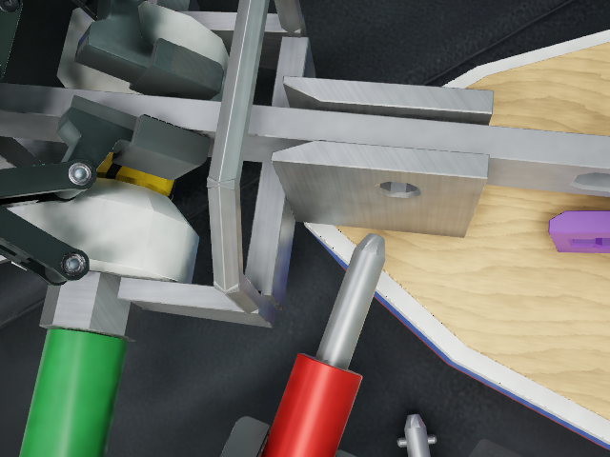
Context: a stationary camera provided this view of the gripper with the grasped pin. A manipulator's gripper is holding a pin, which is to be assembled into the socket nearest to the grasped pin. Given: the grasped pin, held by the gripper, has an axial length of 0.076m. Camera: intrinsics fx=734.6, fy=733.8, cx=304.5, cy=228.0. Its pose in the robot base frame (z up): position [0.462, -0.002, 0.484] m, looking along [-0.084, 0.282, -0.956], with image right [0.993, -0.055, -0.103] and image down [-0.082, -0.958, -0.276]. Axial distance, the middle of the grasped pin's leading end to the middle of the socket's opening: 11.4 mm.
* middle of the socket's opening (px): (398, 189)
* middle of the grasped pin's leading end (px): (376, 235)
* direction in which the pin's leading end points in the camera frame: [0.34, -0.93, 0.12]
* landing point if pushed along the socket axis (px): (381, 192)
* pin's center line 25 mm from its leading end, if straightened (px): (365, 336)
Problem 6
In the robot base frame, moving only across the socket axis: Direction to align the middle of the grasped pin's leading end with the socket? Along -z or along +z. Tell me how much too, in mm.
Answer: +z, 3.2 mm
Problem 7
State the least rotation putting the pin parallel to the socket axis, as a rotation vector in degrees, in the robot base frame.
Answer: [-6, 1, 13]
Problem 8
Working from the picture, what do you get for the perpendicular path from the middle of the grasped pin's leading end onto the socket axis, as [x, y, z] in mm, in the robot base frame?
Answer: [4.0, -0.8, 3.2]
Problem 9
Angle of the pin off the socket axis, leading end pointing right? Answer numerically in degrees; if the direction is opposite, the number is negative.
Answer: 12.9
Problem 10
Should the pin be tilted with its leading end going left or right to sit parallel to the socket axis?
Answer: left
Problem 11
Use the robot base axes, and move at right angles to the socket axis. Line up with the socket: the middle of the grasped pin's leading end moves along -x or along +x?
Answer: +x
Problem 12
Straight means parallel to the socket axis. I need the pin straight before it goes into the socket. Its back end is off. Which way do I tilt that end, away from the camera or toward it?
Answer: Toward the camera.
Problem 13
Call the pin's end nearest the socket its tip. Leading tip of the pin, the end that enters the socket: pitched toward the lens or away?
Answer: Toward the lens
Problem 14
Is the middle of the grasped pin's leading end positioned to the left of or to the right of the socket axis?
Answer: left
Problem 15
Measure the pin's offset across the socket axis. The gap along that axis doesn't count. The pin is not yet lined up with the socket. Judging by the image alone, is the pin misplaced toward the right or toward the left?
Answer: Toward the left
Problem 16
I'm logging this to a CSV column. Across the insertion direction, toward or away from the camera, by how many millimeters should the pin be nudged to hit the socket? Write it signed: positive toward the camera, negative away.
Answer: 3.3
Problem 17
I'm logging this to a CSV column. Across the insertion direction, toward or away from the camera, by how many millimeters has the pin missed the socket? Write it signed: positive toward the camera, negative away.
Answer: -3.3
